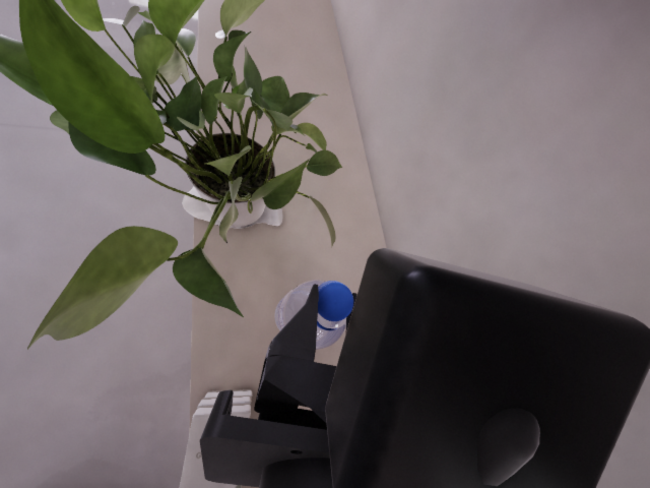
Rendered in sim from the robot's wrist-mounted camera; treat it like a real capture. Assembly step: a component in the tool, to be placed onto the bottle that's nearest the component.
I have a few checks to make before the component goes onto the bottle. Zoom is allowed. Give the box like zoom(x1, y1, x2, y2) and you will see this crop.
zoom(270, 240, 380, 350)
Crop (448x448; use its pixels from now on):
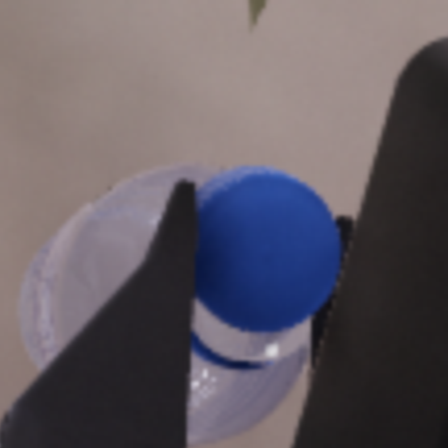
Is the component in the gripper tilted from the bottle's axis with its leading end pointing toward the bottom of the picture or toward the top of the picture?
up
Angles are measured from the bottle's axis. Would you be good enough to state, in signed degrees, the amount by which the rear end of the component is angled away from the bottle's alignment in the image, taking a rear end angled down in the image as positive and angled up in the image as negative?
+10°
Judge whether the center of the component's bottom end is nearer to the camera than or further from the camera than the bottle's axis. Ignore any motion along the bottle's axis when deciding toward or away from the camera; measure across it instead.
nearer
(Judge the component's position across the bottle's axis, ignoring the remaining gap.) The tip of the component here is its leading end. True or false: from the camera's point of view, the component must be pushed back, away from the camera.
True
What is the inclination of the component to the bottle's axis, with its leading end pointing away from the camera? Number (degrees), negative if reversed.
10
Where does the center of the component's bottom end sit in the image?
(252, 243)
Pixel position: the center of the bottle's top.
(260, 292)
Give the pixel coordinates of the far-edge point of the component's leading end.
(327, 235)
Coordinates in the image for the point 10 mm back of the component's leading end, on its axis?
(263, 250)
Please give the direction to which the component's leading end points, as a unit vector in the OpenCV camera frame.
[-0.16, 0.11, 0.98]
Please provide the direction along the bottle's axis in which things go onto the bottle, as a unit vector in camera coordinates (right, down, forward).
[-0.29, 0.30, 0.91]
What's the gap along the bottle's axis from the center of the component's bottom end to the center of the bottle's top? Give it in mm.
6.9 mm
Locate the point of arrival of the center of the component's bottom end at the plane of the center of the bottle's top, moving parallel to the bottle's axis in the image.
(241, 246)
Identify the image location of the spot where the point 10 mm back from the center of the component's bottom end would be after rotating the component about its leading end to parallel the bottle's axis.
(270, 239)
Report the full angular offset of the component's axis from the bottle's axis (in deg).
14 degrees
